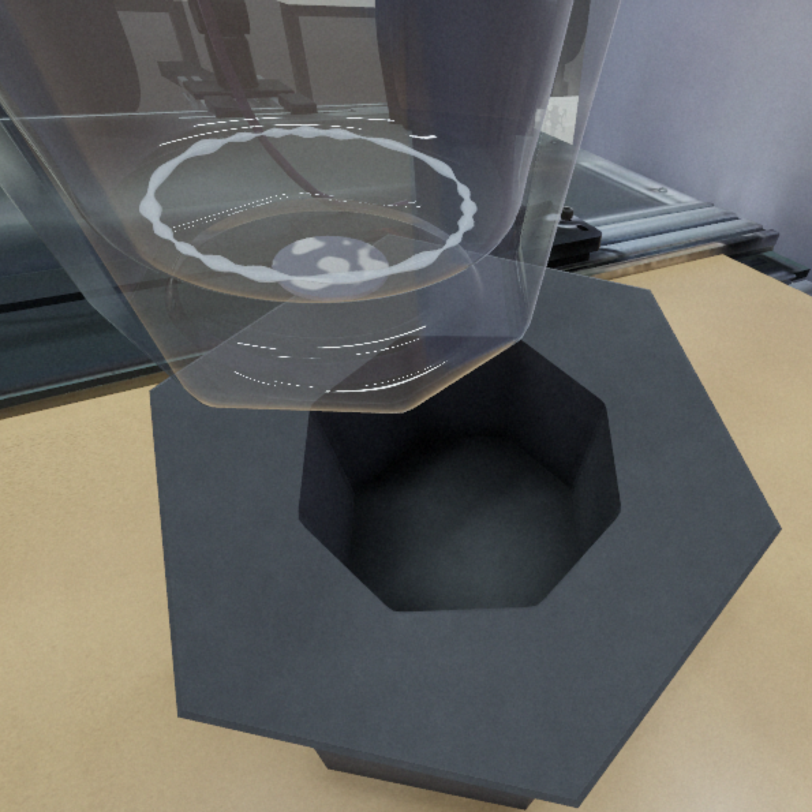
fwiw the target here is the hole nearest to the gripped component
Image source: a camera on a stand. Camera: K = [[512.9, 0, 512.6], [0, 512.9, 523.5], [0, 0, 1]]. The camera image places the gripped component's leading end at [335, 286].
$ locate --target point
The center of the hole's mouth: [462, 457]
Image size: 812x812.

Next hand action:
Tilt the gripped component's back end 5 degrees to the left and 11 degrees nearer to the camera, pivoting on its leading end. Move the gripped component 13.6 mm to the right and 8.6 mm nearer to the camera. Then push it straight in.
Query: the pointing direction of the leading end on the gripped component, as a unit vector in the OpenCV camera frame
[-0.12, 0.56, 0.82]
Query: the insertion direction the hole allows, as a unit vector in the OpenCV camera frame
[-0.07, 0.38, 0.92]
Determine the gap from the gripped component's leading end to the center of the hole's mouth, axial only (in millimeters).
31.7
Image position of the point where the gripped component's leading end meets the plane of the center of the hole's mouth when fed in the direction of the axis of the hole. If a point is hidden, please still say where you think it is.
[379, 428]
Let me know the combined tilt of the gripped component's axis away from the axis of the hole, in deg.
12
